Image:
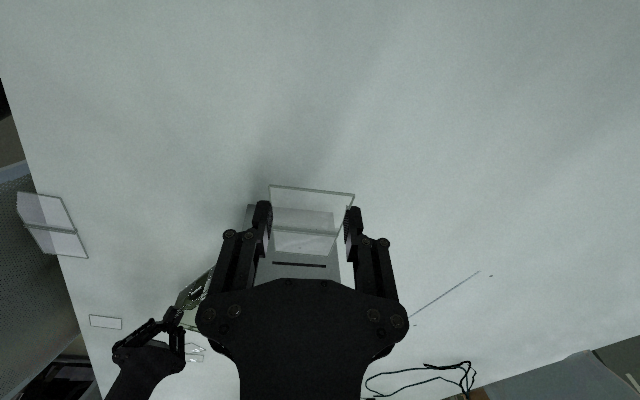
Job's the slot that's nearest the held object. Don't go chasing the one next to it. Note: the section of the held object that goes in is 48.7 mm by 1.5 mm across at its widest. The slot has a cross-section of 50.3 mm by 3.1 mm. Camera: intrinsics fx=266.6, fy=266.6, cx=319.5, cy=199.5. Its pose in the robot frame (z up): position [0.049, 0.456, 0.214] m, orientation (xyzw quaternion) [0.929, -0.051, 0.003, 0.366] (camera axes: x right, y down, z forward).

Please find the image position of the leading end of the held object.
[302, 253]
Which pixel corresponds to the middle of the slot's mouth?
[299, 264]
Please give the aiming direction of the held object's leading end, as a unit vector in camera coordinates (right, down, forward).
[-0.11, 0.50, 0.86]
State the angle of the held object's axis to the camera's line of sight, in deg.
19
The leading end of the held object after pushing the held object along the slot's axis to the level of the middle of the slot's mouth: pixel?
[299, 262]
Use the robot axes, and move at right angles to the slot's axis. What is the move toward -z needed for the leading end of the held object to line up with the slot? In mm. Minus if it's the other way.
-2
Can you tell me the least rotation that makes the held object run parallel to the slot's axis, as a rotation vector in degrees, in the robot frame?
[-17, 5, -5]
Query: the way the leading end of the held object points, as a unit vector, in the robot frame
[-0.19, -0.94, -0.30]
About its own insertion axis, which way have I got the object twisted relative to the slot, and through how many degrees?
Clockwise, through 4 degrees.
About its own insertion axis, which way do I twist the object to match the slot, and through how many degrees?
Counterclockwise, through 4 degrees.
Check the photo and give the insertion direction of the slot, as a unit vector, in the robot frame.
[-0.28, -0.96, 0.00]
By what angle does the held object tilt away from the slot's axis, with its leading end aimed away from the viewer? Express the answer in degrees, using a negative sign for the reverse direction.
18
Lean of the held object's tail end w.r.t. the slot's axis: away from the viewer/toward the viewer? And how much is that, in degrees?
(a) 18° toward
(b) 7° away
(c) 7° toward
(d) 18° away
a
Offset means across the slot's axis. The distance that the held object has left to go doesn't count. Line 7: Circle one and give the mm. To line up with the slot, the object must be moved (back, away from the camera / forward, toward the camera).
Forward, toward the camera, 2 mm
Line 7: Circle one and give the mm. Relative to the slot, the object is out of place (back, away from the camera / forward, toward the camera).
Back, away from the camera, 2 mm
